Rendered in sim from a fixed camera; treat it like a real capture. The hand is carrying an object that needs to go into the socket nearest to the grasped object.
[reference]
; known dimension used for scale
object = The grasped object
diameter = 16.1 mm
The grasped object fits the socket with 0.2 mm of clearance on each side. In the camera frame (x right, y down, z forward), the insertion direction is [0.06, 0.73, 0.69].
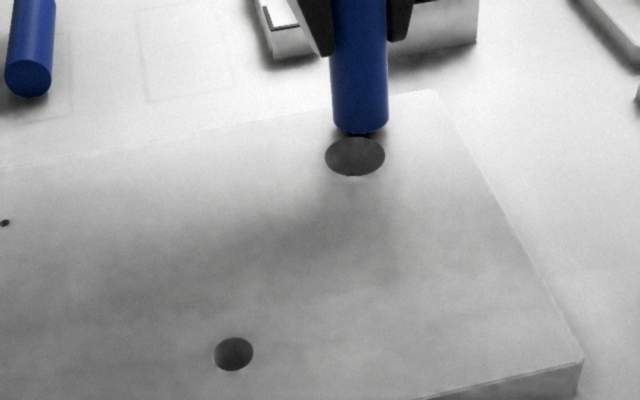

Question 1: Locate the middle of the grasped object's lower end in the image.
(361, 118)
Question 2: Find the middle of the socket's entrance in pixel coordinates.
(354, 155)
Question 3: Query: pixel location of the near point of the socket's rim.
(355, 175)
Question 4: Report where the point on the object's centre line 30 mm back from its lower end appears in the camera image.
(356, 24)
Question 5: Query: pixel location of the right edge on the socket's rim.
(384, 154)
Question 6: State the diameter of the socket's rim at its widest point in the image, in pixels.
60 px
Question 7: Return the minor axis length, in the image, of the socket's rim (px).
38 px
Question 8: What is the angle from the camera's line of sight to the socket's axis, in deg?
50°
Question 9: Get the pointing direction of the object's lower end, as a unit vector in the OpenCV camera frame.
[0.08, 0.78, 0.63]
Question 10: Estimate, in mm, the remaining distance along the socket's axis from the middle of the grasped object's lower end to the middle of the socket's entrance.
2.9 mm
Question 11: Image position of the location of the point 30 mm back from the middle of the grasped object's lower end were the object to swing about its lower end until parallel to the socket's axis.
(358, 29)
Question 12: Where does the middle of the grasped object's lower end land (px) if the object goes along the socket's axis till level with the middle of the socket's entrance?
(361, 126)
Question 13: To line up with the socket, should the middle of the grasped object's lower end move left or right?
left
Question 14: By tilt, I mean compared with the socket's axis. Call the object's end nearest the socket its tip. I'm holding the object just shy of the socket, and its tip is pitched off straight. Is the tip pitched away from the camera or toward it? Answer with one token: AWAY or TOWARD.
TOWARD
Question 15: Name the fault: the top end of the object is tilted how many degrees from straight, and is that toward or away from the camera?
4 degrees away from the camera
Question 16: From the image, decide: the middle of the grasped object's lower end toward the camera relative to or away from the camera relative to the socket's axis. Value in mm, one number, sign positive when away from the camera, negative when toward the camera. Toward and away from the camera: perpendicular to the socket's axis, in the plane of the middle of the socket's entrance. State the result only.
13.1
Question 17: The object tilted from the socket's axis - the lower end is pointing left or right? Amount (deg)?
right, 1°
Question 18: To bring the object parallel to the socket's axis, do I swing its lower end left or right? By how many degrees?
left, 1°
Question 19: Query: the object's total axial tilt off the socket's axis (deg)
5°
